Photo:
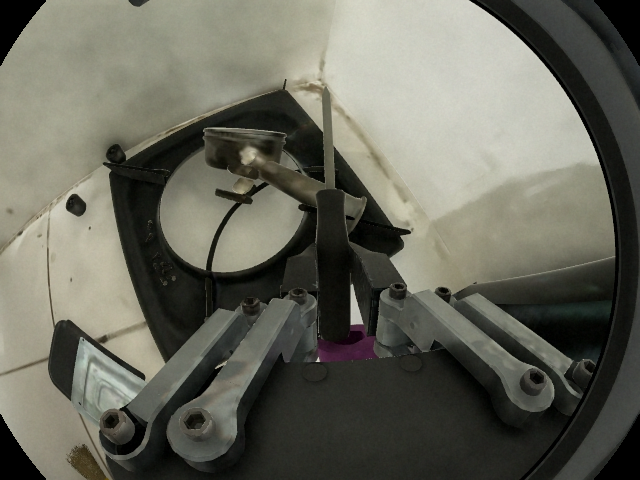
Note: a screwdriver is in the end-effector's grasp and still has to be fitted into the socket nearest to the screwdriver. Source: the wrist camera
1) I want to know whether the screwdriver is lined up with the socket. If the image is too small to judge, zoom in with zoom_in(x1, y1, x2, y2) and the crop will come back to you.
zoom_in(250, 220, 410, 380)
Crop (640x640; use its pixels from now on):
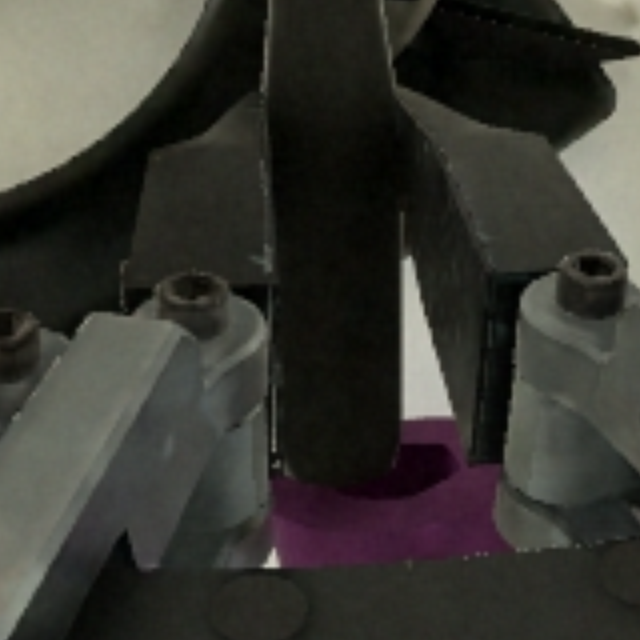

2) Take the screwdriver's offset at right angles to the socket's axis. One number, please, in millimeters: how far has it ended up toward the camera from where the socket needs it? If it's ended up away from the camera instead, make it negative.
+3.1 mm

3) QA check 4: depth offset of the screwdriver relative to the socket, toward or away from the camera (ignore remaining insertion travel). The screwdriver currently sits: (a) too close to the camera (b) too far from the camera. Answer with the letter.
a

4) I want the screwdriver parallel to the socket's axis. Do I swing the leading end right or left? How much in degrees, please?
Right, 8 degrees

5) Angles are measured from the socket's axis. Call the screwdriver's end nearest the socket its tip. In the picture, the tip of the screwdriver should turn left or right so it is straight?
right

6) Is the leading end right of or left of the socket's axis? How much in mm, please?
Left, 8.1 mm
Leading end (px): (336, 470)
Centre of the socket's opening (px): (394, 469)
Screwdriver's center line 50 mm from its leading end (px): (329, 115)
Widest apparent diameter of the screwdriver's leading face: 117 px
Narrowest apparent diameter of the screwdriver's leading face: 49 px
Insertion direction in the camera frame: [0.17, 0.98, 0.04]
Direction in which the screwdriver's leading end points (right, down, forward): [0.03, 1.00, 0.06]
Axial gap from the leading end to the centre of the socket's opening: 2.9 mm
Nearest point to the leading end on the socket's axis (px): (391, 451)
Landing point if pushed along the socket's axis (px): (340, 488)
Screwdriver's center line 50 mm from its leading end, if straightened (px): (275, 120)
